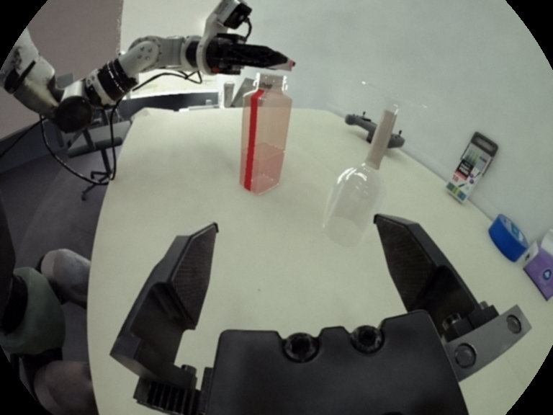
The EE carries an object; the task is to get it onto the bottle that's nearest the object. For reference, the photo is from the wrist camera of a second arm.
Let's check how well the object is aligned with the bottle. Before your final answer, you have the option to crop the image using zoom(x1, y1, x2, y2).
zoom(220, 20, 320, 120)
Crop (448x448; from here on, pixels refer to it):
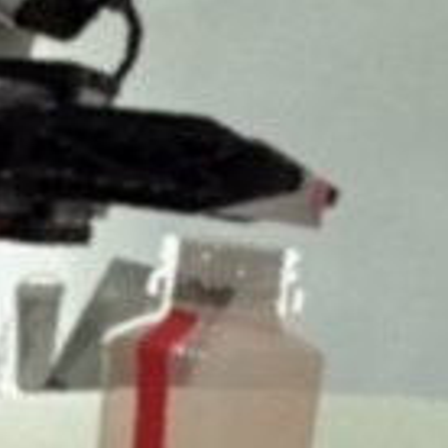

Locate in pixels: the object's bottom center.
(250,218)

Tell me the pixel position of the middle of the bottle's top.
(232,243)

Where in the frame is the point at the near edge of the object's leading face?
(250,218)

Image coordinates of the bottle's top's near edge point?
(231,246)

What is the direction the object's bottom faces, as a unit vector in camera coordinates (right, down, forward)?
[-0.16, 0.78, 0.60]

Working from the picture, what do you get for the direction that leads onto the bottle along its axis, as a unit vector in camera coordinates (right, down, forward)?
[-0.14, 0.77, 0.62]

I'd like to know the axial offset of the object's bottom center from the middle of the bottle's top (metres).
0.0077 m

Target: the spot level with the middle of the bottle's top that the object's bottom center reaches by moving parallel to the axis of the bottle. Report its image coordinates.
(246,243)

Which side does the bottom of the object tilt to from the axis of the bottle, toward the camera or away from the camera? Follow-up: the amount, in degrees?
Toward, 1°
